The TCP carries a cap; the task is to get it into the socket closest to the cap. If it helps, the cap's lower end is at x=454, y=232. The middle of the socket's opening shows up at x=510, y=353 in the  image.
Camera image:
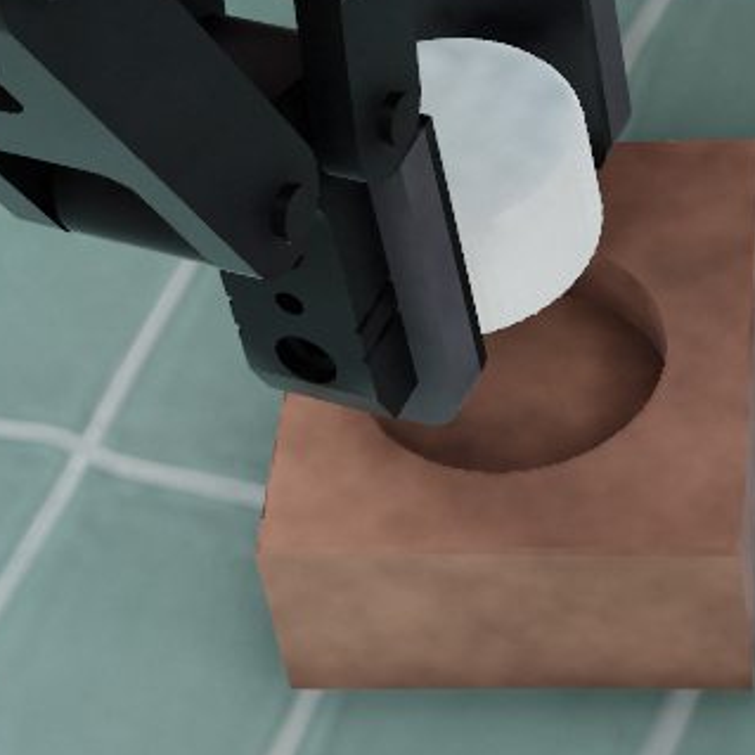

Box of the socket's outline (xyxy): [357, 241, 666, 472]
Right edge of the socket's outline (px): x=664, y=326
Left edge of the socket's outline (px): x=357, y=379
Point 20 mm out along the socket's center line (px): x=488, y=219
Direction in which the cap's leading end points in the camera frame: [0.16, 0.67, 0.72]
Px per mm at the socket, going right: 9.6
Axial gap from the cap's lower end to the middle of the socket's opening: 16.4 mm
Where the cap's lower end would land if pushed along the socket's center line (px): x=473, y=341
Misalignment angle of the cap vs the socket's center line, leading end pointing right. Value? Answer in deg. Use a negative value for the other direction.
2
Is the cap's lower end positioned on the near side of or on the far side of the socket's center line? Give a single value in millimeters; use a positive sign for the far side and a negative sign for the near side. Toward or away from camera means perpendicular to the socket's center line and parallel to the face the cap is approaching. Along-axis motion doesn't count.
2.6
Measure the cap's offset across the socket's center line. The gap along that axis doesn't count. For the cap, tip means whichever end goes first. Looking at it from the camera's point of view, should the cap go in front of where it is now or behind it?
front
